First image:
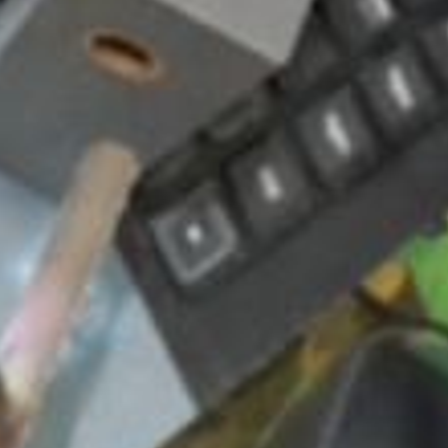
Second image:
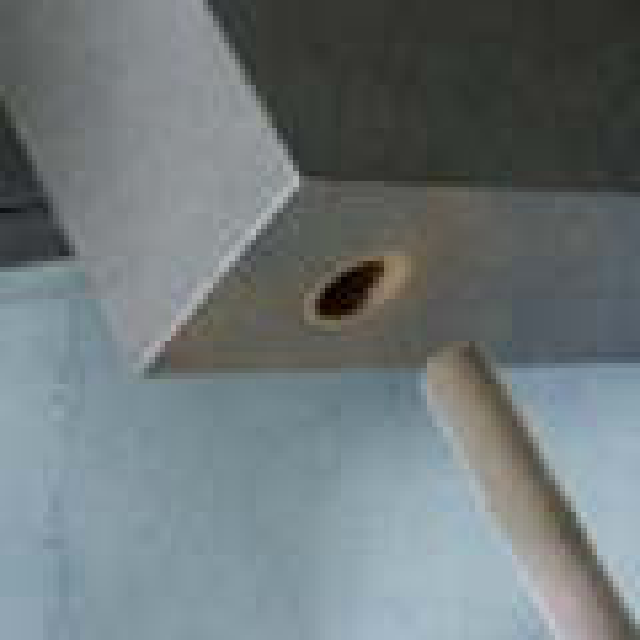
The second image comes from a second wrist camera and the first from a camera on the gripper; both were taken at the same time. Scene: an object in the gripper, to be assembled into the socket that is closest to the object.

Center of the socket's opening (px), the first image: (122, 55)
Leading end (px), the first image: (116, 151)
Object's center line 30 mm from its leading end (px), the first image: (18, 374)
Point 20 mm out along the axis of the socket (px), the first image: (59, 192)
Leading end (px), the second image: (449, 359)
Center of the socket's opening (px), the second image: (357, 289)
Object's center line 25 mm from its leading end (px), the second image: (581, 603)
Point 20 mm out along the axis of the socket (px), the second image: (456, 471)
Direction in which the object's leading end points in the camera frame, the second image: [-0.43, -0.70, 0.56]
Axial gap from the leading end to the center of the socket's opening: 11 mm
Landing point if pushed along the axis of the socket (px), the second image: (392, 257)
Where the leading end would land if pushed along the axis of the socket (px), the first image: (150, 74)
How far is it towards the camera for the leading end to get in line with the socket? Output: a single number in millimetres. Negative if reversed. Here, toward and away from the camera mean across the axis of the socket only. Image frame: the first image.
+2
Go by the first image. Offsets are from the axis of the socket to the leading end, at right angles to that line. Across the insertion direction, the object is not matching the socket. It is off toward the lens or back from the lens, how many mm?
Back from the lens, 2 mm.
